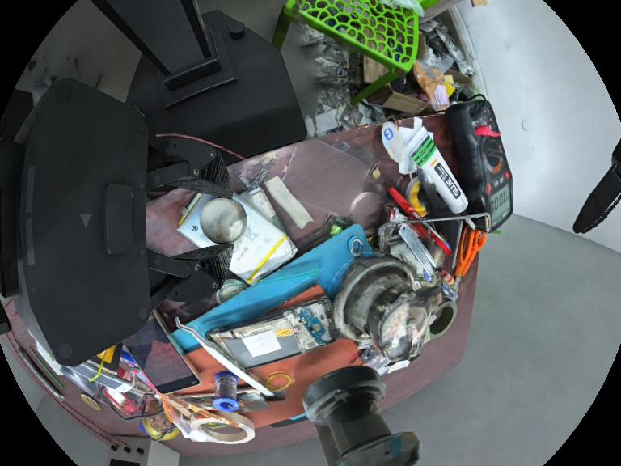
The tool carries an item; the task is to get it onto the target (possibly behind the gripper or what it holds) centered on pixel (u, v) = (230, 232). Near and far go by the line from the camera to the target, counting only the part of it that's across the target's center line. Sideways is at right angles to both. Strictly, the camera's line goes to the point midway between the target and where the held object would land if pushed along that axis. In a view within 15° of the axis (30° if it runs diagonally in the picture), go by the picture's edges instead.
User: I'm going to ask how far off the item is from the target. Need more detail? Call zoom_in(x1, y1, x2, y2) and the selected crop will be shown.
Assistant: zoom_in(40, 40, 310, 310)
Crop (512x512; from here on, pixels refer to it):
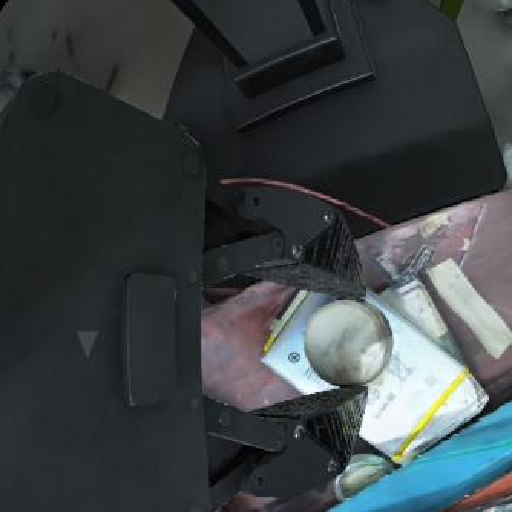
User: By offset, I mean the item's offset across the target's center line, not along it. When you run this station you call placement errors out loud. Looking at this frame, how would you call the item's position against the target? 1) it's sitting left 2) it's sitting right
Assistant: 1
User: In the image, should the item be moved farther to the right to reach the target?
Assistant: Yes
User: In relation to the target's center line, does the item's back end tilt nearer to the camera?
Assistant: yes
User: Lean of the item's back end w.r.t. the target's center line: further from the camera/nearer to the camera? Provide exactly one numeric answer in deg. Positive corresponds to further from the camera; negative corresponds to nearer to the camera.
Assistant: -12
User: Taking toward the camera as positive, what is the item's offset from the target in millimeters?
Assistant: 12.6 mm
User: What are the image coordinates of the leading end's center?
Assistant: [350, 342]
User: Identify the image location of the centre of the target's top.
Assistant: [361, 365]
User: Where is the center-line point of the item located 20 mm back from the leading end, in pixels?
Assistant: [345, 342]
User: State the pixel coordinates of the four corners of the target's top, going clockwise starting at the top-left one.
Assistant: [333, 258], [468, 370], [391, 459], [258, 360]
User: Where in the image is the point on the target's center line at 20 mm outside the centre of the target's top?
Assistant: [357, 377]
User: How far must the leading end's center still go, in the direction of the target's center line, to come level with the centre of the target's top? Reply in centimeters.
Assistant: Can't tell exactly at this size: probably 0.20 to 2.60 cm. A closer look would settle it.
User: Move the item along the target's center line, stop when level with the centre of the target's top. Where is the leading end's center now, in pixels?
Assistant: [354, 336]
